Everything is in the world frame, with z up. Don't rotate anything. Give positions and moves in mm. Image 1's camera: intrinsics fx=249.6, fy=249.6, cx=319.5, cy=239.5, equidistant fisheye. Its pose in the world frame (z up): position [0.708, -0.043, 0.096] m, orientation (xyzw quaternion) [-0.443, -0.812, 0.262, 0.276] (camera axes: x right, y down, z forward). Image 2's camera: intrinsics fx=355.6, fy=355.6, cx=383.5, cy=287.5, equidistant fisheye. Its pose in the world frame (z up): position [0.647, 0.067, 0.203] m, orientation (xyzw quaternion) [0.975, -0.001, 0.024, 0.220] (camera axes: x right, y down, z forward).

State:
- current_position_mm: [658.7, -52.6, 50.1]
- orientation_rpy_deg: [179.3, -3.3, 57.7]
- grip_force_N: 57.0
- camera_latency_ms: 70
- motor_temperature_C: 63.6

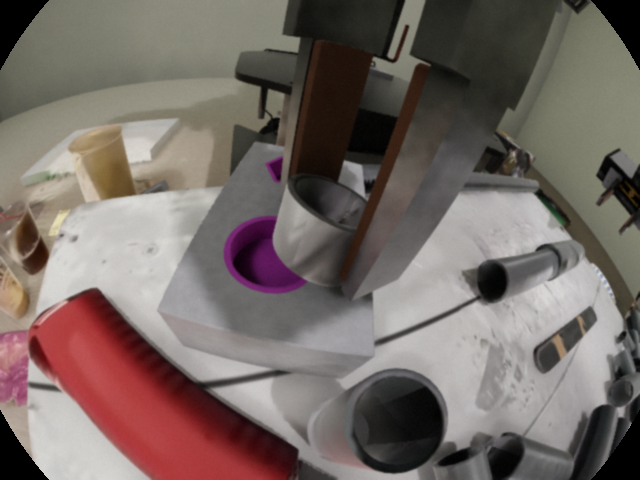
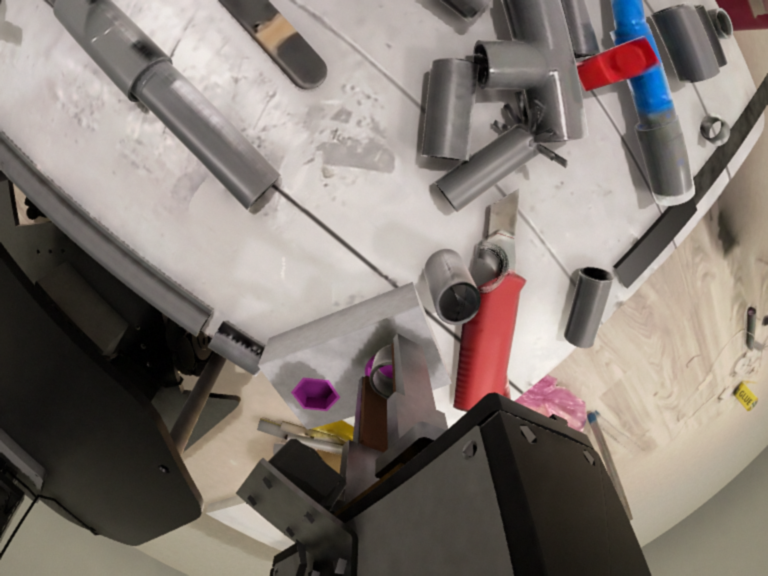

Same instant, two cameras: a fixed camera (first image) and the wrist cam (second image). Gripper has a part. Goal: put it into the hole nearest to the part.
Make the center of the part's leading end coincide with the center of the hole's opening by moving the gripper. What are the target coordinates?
[656.7, -67.4, 37.5]
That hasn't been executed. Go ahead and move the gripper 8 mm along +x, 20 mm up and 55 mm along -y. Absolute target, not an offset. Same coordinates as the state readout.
[666.7, -107.6, 70.1]
